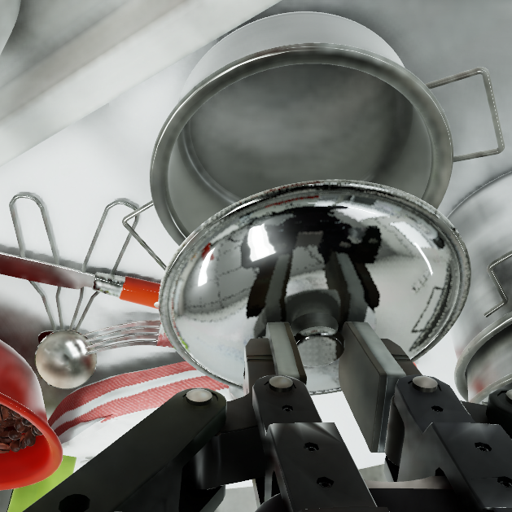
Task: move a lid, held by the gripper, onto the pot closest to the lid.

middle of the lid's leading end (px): (309, 305)
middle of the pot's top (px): (296, 192)
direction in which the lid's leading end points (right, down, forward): [0.00, -0.74, 0.67]
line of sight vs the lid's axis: 48°
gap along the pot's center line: 36.5 mm
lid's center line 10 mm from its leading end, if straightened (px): (311, 330)
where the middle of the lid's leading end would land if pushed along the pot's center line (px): (302, 225)

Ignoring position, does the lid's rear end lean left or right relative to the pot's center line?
right

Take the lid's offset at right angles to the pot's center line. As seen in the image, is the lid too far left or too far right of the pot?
Too far right

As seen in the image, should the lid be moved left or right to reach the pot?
Left

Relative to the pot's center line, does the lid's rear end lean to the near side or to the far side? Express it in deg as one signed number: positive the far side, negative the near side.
-4

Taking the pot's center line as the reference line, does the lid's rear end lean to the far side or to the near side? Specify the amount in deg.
4° to the near side

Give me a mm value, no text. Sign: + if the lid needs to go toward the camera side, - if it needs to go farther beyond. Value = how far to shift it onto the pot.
15.3

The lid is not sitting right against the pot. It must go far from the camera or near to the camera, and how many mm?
Near to the camera, by 15.3 mm.
